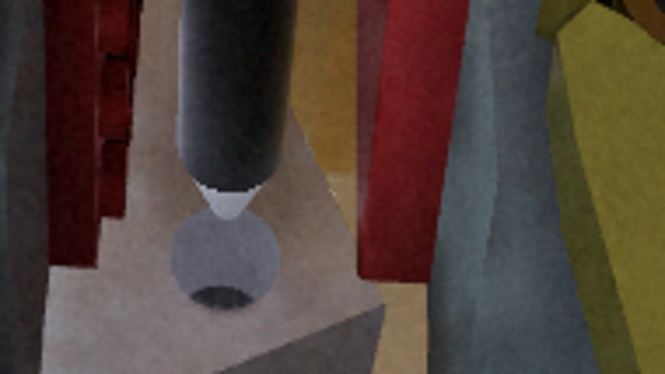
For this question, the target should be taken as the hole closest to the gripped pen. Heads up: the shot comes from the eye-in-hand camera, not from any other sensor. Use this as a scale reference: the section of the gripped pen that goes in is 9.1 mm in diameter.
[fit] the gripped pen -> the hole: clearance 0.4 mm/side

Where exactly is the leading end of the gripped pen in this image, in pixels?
(226, 213)
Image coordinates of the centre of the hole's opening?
(224, 257)
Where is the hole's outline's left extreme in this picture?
(169, 253)
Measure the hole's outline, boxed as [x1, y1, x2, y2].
[169, 205, 280, 310]
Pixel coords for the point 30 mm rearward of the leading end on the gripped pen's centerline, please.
(236, 51)
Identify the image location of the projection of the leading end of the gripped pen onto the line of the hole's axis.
(225, 252)
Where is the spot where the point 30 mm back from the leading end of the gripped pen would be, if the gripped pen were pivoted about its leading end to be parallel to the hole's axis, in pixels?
(236, 70)
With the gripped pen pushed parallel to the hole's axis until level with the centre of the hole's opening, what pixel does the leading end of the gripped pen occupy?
(226, 217)
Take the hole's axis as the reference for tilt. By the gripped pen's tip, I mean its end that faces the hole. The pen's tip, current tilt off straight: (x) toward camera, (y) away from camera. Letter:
x
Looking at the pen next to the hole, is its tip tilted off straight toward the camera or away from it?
Its tip is tilted off toward the camera.
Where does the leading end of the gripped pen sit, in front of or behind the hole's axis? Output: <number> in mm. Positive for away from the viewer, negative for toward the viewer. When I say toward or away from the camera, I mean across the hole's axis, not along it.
3.7
